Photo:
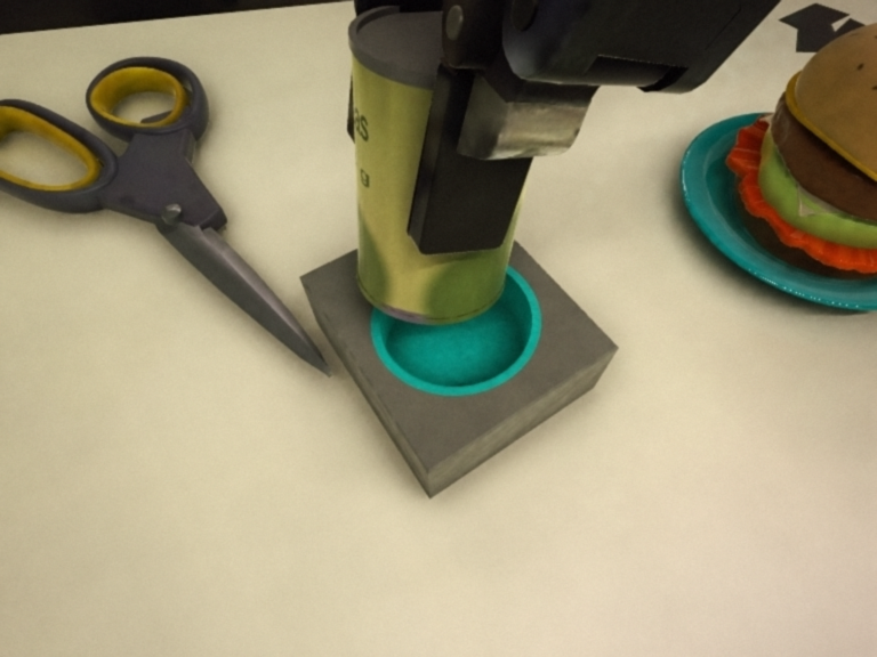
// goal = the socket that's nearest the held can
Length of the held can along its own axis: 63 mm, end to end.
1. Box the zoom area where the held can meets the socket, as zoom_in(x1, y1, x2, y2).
zoom_in(330, 130, 640, 440)
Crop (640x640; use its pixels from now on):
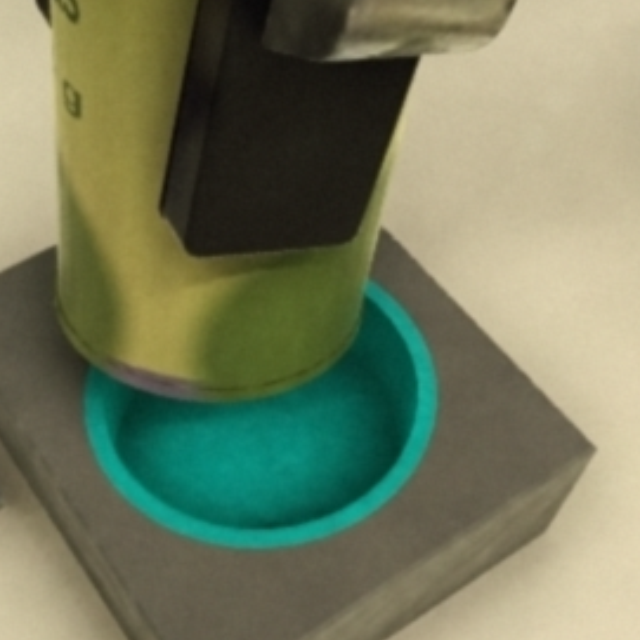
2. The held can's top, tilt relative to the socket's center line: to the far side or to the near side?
Far side
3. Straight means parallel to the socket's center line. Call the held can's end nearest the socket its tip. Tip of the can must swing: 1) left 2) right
2
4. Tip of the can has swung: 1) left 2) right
1
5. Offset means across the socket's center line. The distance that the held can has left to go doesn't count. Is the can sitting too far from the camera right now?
Yes
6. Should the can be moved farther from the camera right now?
No
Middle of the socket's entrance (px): x=260, y=386
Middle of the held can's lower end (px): x=210, y=292
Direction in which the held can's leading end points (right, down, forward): [-0.08, 0.68, 0.73]
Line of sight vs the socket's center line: 32°
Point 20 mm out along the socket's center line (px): x=264, y=300
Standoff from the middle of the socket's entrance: 5 mm
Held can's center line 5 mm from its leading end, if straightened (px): x=210, y=270
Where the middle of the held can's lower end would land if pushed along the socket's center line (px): x=210, y=315
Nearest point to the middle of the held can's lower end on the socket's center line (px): x=261, y=364
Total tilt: 13°
